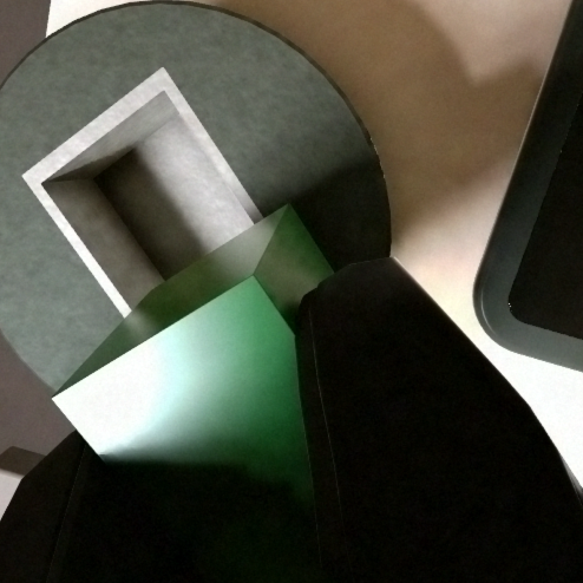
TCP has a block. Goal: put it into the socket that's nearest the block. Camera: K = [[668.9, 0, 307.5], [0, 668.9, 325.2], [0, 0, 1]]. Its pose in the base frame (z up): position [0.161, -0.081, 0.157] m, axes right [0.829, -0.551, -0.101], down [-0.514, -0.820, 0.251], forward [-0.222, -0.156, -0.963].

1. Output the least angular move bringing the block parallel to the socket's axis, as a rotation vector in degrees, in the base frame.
[-6, 2, 0]
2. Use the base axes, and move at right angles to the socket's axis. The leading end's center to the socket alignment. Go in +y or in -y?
+y
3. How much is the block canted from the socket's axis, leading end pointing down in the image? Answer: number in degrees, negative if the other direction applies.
-6
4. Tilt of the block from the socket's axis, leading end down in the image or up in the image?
up
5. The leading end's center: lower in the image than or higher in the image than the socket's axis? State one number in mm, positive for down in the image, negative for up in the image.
16
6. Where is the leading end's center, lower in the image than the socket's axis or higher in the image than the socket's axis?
lower
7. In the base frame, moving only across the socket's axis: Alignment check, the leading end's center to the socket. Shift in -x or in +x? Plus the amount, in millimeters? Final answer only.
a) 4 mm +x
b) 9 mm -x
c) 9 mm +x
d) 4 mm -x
b
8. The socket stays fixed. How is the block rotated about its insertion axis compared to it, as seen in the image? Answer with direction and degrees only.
clockwise 2 degrees
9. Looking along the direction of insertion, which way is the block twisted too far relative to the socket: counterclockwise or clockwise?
clockwise
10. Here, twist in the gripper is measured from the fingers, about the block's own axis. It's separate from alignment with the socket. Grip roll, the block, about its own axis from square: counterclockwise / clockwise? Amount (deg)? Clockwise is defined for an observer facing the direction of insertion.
clockwise, 1 degree
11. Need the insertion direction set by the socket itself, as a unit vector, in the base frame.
[0.00, 0.00, -1.00]
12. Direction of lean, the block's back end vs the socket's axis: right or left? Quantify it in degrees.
right, 2 degrees
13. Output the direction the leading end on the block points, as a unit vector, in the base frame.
[0.03, 0.11, -0.99]
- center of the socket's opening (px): (170,238)
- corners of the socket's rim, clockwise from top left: (40,183), (164,89), (300,293), (175,372)
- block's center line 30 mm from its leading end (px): (263,450)
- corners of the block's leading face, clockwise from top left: (150,290), (289,202), (420,406), (286,475)
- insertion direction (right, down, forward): [0.10, -0.25, 0.96]
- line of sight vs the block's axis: 24 degrees
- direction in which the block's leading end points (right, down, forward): [0.07, -0.36, 0.93]
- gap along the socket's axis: 12 mm
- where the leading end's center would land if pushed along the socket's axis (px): (296,330)
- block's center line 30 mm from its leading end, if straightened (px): (253,424)
